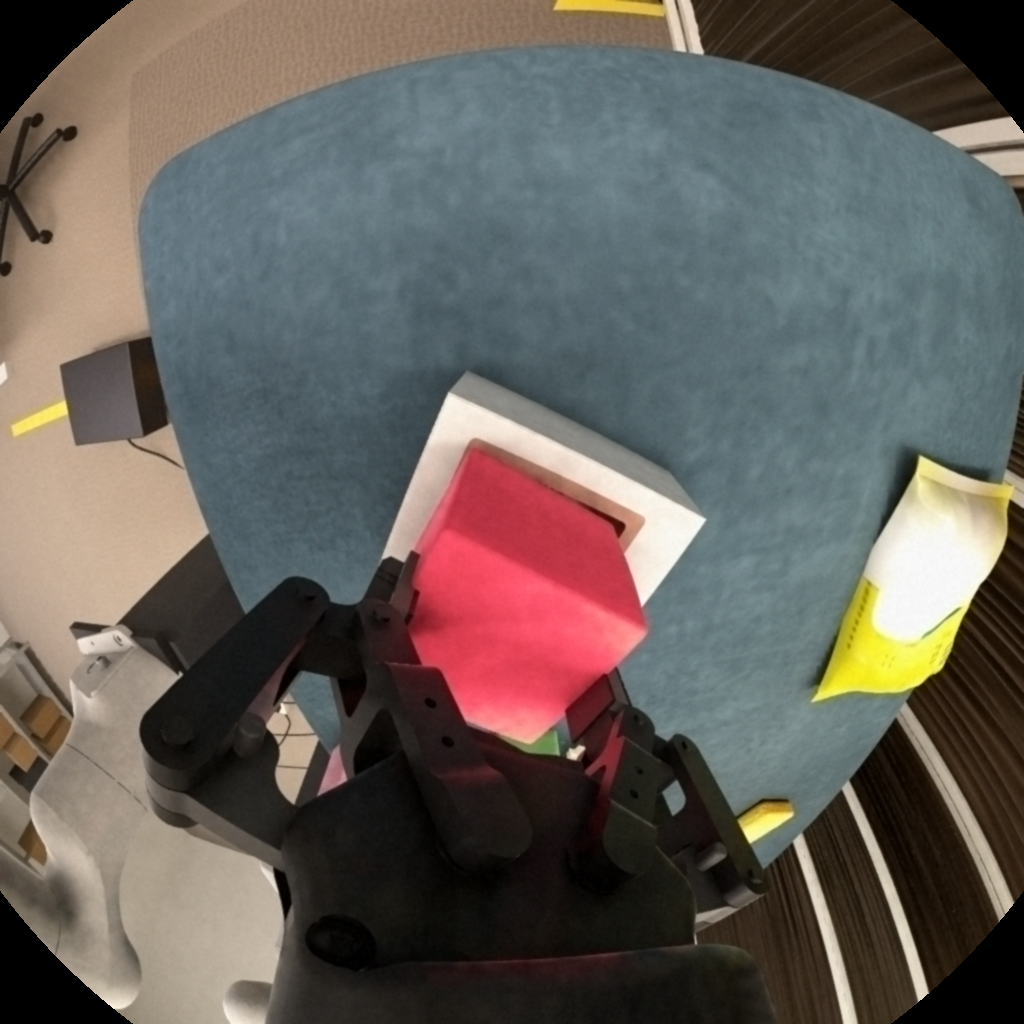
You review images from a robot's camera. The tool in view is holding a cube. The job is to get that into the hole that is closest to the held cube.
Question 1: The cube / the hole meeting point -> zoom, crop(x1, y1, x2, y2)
crop(270, 350, 660, 740)
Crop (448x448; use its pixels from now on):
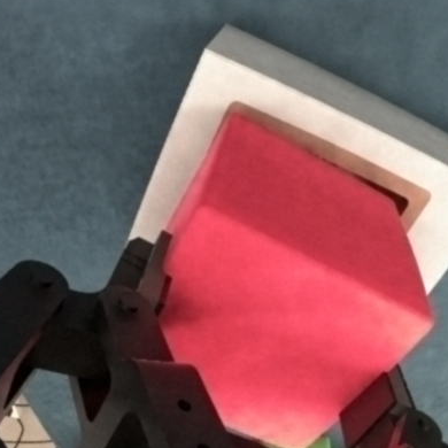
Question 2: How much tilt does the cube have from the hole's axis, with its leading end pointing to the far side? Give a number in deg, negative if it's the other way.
-1
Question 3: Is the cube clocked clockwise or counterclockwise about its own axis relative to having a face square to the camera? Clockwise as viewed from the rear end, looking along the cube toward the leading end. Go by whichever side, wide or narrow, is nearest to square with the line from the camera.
clockwise
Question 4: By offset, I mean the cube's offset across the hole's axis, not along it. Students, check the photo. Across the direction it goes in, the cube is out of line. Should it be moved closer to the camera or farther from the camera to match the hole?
Farther
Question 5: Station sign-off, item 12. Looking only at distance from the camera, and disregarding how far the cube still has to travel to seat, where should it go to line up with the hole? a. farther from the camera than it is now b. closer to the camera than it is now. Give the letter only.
a
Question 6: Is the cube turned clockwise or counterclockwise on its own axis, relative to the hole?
clockwise
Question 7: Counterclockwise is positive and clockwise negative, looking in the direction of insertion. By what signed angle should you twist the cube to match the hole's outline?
+5°
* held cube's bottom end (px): (270, 226)
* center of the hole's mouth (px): (287, 236)
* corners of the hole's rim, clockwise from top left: (241, 121), (411, 199), (324, 326), (173, 268)
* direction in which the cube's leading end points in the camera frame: [0.03, -0.45, 0.89]
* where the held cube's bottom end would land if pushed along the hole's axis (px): (270, 223)
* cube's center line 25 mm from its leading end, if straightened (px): (267, 263)
